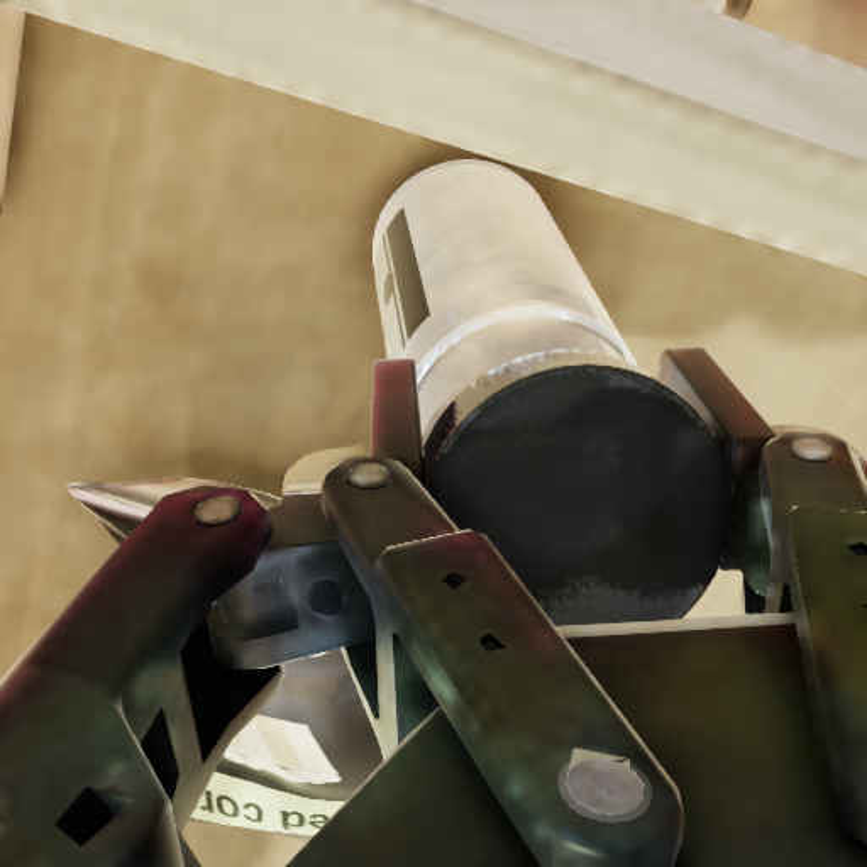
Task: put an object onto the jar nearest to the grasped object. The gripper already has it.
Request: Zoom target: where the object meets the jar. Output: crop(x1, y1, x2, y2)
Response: crop(290, 230, 810, 750)
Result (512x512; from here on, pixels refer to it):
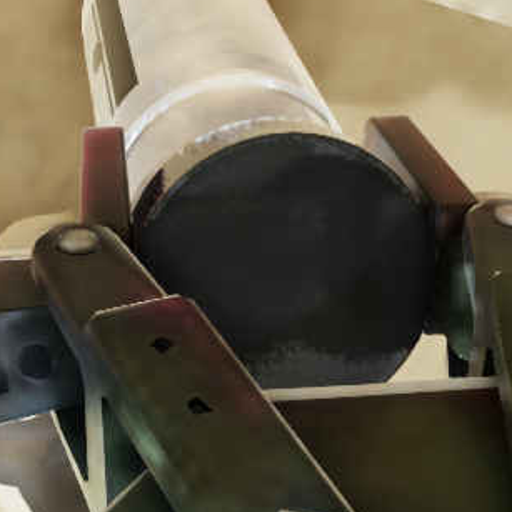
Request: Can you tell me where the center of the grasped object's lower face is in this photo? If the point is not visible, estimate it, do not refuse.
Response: (266, 260)
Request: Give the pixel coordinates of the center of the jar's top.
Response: (244, 228)
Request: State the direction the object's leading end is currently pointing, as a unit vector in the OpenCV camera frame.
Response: [-0.09, -0.26, 0.96]
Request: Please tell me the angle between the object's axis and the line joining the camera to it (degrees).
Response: 22.4
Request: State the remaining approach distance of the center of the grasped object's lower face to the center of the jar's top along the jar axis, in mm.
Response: 10.1 mm
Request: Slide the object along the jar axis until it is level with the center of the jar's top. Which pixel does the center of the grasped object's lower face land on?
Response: (253, 222)
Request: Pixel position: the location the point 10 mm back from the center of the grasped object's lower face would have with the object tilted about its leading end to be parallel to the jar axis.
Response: (281, 301)
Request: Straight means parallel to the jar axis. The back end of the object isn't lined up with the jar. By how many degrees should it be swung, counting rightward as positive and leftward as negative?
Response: -5.7°
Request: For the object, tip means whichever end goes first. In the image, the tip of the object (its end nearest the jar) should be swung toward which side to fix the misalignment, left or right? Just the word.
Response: right
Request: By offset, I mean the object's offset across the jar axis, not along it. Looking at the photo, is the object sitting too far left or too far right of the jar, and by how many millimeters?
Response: Too far right, 1.7 mm
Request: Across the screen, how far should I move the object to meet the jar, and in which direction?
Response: 1.7 mm to the left
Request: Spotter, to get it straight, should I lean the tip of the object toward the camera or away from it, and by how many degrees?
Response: Toward the camera, 17.5°
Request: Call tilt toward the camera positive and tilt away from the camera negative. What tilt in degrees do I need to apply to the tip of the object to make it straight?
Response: +17.5°
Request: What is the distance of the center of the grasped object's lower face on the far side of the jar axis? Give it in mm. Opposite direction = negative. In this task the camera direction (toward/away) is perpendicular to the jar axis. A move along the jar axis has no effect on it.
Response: -0.6
